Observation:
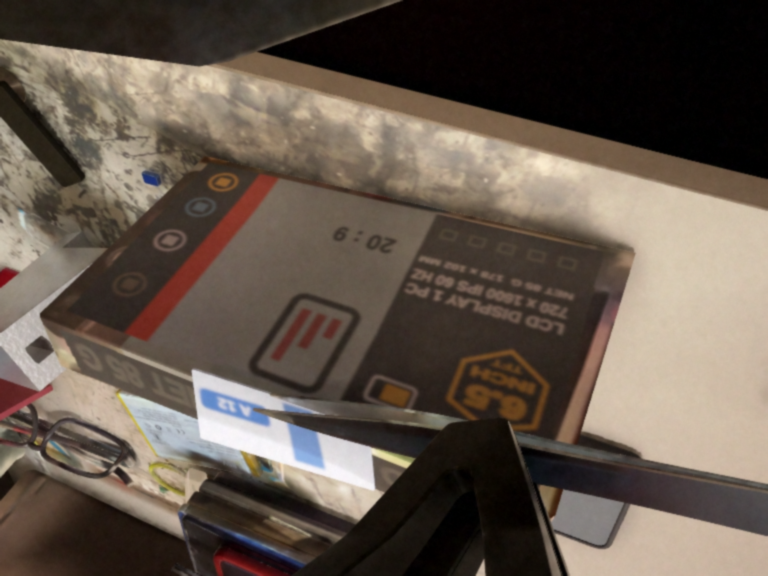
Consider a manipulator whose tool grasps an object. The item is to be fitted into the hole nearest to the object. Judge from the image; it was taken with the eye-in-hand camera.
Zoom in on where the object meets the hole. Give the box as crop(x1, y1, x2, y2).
crop(0, 156, 420, 576)
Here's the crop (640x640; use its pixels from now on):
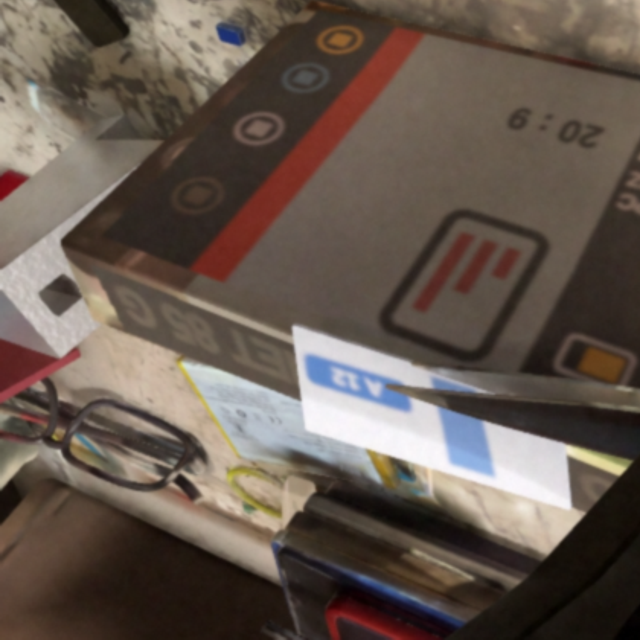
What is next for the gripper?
Twist the object 6° counterclockwise, as seen from its tail end. Move the object 4 mm to the near side. Then slide it straight in.
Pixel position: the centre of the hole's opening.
[61, 294]
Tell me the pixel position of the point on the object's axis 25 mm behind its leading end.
[486, 393]
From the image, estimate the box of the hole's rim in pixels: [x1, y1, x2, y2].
[39, 273, 81, 316]
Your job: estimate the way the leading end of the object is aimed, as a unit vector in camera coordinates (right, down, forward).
[-0.73, -0.02, 0.68]
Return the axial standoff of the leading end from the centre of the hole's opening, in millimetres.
151 mm
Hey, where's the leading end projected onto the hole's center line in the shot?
[383, 372]
